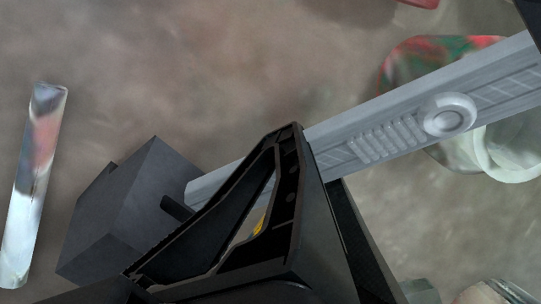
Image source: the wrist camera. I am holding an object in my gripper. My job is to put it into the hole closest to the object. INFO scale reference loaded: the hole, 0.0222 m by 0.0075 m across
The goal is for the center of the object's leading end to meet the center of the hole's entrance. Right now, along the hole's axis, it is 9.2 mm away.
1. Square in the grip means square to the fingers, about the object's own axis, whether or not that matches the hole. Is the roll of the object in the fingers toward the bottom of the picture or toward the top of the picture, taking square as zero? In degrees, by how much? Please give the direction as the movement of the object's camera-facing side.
down, 5°
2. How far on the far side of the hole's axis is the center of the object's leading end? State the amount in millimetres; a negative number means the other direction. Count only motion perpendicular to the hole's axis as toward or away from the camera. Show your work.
Leading end at (196, 205), hole at (183, 215)
Gap along the axis ≈ 9.2 mm
Pushed straight in, it lands at (181, 215)
Its miss has a component of 1.0 px to the near side
Scale that way ≈ 1.76 px/mm
Offset = 1.0 / 1.76 = 0.6 mm
=> -0.6
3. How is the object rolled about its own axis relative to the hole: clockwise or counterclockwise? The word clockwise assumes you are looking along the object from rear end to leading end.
counterclockwise
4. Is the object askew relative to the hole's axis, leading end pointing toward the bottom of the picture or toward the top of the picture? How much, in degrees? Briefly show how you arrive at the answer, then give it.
Leading end at (196, 205)
50 mm back along its center line: (299, 164)
If it were straight, that would be at (289, 142)
The difference has a component of 23.1 px toward the bottom of the picture
At about 2.98 px/mm, that's 23.1 / 2.98 = 7.8 mm
Its rear end leans asin(7.8 / 50) = 9° that way, so its leading end points toward the top of the picture
=> up, 9°
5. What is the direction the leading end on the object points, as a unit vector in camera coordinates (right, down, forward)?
[-0.77, 0.34, 0.53]
